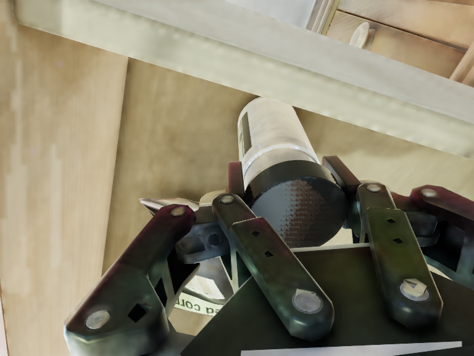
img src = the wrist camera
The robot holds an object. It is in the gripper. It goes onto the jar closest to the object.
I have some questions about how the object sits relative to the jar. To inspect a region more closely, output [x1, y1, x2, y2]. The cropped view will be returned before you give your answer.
[170, 130, 330, 290]
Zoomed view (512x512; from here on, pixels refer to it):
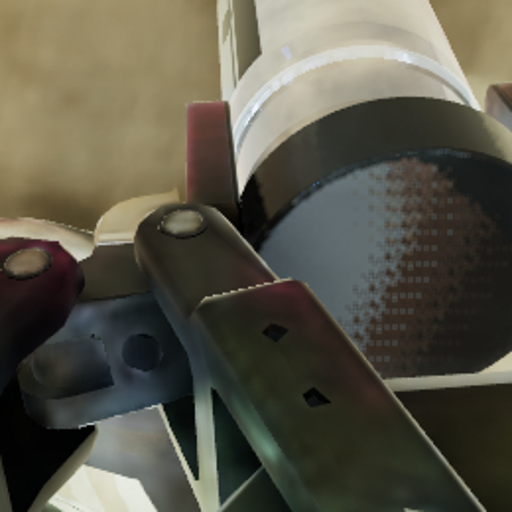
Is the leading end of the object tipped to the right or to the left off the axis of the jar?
Left
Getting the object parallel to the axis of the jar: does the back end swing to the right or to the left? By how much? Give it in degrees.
Left, 4°
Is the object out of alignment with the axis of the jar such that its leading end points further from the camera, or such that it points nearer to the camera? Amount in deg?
Nearer, 4°
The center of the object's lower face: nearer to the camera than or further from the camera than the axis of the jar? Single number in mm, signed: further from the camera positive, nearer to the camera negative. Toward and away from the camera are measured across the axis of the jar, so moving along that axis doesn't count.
-2.4
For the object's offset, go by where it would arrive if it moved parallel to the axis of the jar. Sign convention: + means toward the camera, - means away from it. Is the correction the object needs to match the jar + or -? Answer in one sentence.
The correction is -.
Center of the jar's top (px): (369, 212)
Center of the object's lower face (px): (384, 227)
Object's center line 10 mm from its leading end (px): (401, 275)
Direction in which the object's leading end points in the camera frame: [-0.09, -0.58, 0.81]
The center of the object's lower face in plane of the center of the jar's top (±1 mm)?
No
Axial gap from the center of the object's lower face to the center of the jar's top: 7.7 mm
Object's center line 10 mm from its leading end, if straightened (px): (395, 272)
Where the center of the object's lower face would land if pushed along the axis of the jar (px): (377, 197)
